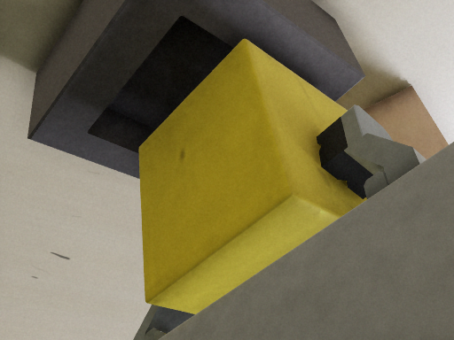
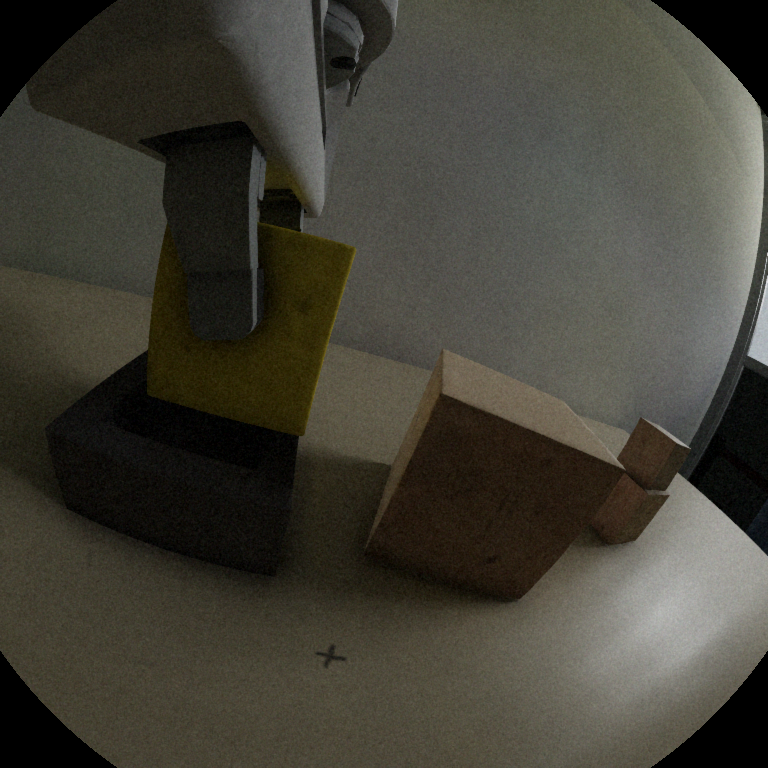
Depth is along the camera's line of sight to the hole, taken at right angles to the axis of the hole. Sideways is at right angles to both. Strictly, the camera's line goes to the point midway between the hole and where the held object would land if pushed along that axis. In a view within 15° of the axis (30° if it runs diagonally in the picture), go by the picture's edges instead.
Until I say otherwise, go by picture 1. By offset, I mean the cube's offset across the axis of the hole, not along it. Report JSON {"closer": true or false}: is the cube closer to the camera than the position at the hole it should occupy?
{"closer": false}
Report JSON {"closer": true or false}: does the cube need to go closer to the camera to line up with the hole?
{"closer": true}
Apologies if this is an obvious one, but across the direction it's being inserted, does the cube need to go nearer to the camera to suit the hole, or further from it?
nearer
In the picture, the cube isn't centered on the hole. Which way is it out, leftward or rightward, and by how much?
Rightward, 17 mm
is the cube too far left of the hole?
no
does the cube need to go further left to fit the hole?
yes
